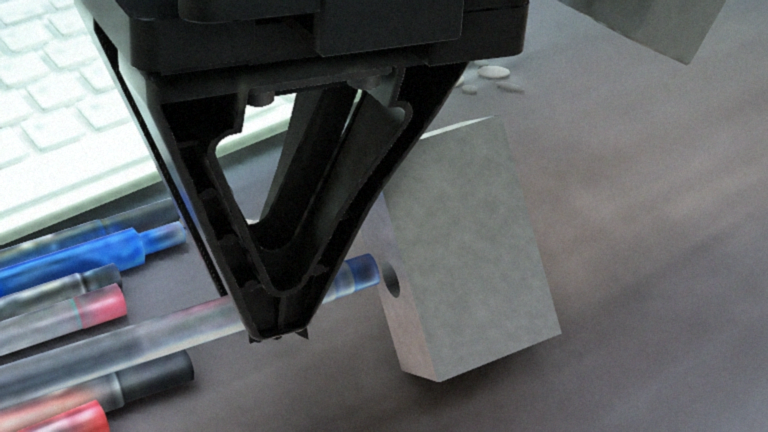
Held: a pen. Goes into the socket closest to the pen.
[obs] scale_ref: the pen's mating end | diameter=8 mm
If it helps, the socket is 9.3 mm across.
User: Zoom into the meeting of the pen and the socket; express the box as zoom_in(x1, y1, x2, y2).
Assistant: zoom_in(330, 200, 450, 320)
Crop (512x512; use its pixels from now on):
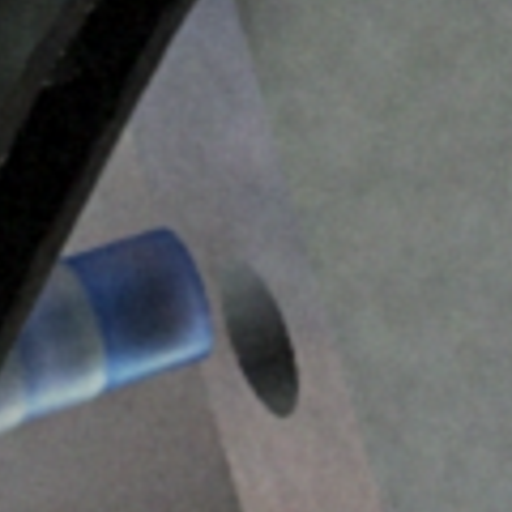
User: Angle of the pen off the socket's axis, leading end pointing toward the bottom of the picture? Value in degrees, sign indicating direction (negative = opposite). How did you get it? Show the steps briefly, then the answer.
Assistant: Leading end at [189, 291]
10 mm back along its center line: [21, 344]
If it were straight, that would be at [21, 350]
The difference has a component of 5.0 px toward the top of the picture
At about 18.77 px/mm, that's 5.0 / 18.77 = 0.3 mm
Its back end leans asin(0.3 / 10) = 2° that way, so its leading end points toward the bottom of the picture
Answer: 2
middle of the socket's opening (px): [258, 336]
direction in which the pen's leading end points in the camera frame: [0.89, -0.27, 0.37]
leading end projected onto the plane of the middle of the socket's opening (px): [239, 273]
